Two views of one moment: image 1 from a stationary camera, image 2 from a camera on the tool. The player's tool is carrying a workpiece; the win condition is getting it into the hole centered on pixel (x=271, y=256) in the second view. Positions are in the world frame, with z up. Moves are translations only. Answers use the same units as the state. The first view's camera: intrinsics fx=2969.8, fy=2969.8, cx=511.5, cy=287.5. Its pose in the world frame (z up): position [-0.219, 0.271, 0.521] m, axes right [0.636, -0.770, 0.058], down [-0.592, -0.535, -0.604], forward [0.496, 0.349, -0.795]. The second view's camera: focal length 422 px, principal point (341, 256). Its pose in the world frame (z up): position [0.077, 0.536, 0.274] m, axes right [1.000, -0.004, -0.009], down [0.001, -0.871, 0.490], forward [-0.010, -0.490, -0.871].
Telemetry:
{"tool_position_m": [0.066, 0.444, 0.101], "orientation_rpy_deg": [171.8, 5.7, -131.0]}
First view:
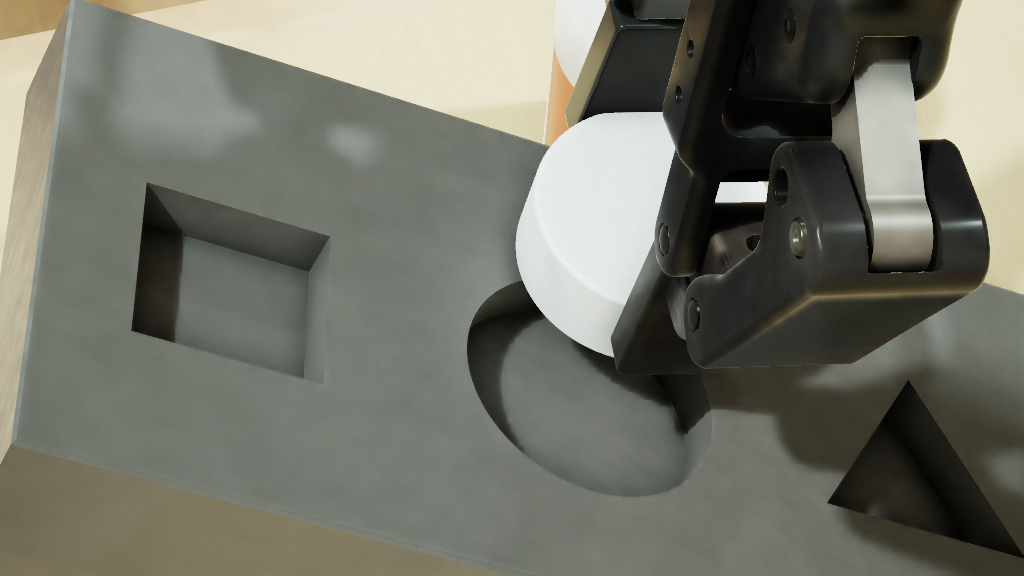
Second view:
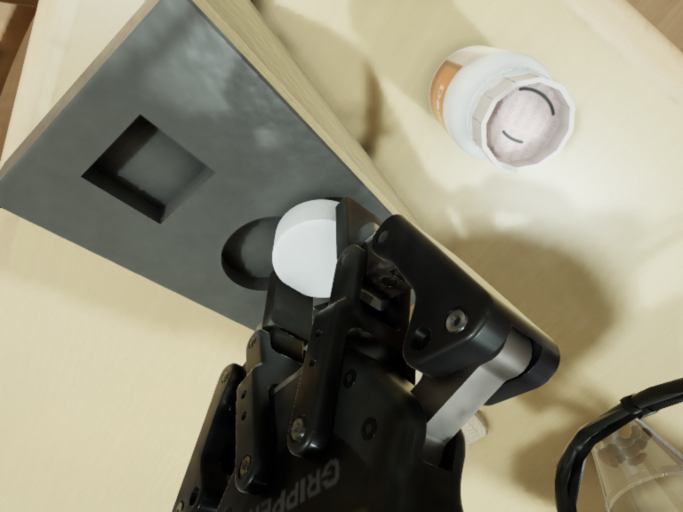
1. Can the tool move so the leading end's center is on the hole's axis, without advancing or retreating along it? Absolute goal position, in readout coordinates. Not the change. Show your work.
Now at [0.066, 0.444, 0.101]
Move by [-0.023, -0.012, 0.004]
x: 0.066 - 0.023 = 0.043
y: 0.444 - 0.012 = 0.432
z: 0.101 + 0.004 = 0.105
Final answer: [0.043, 0.432, 0.105]
